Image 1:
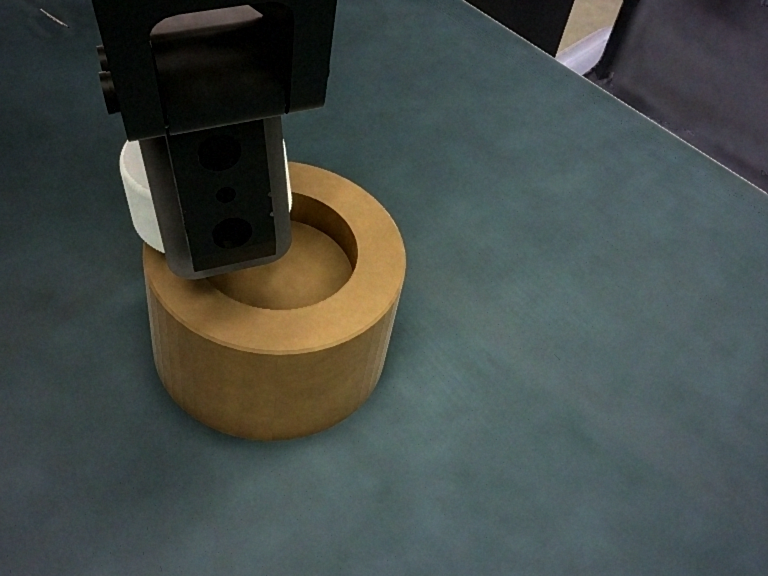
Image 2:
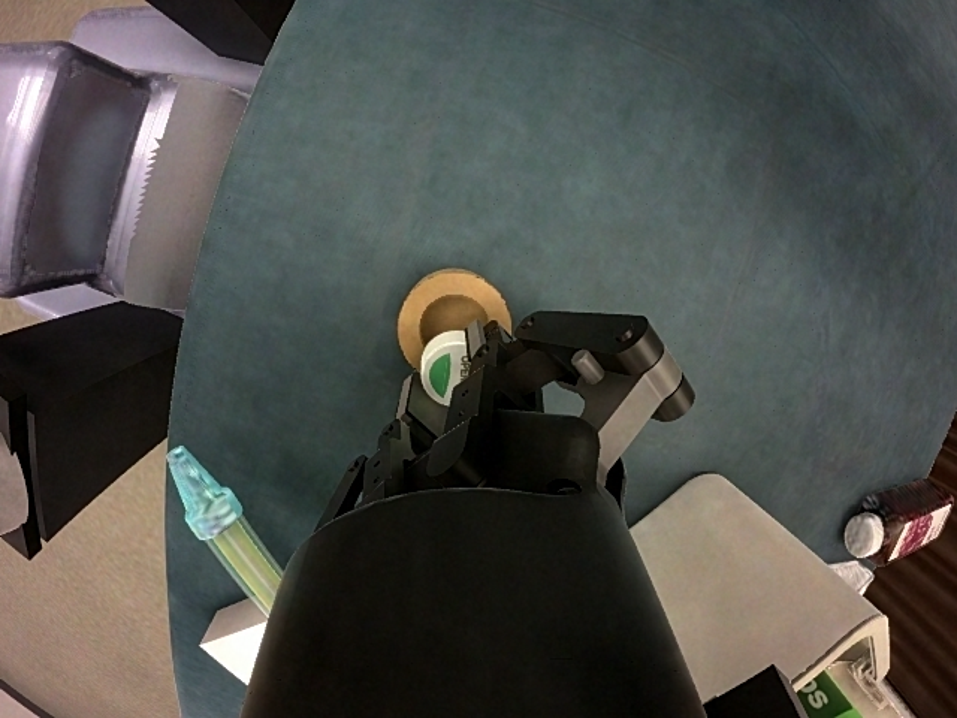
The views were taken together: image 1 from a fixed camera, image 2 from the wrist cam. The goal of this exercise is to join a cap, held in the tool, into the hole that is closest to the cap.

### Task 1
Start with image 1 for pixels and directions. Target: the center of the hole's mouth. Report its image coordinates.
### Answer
(277, 246)
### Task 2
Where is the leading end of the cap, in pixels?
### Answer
(212, 205)
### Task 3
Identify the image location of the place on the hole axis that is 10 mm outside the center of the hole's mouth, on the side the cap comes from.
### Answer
(279, 210)
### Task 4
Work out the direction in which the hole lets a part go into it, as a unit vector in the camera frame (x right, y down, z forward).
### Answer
[-0.14, 0.64, 0.75]
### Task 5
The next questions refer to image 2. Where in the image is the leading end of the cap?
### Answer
(456, 363)
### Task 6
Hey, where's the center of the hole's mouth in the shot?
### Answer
(454, 329)
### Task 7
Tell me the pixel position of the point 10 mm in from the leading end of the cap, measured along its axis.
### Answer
(456, 372)
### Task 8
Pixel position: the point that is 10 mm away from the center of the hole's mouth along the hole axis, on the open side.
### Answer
(455, 334)
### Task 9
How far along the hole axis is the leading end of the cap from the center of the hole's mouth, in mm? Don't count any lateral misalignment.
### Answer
4.2 mm
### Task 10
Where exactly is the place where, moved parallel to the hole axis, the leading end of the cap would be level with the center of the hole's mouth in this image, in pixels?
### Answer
(455, 360)
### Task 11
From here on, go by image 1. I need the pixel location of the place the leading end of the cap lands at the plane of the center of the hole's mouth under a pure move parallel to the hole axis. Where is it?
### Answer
(213, 220)
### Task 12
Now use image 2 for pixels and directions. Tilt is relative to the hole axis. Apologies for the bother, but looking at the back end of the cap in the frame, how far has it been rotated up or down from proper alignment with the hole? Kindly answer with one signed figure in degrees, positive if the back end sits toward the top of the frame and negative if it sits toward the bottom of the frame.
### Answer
-9°
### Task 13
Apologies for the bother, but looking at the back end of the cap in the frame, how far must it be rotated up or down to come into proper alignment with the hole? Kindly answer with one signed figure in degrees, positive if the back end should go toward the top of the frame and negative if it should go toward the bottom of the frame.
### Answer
+9°
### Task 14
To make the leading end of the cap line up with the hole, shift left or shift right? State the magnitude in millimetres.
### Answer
left, 0.3 mm
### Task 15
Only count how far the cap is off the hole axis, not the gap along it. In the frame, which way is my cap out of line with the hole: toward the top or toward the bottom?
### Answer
bottom
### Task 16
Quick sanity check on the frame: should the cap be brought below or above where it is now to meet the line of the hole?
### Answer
Above
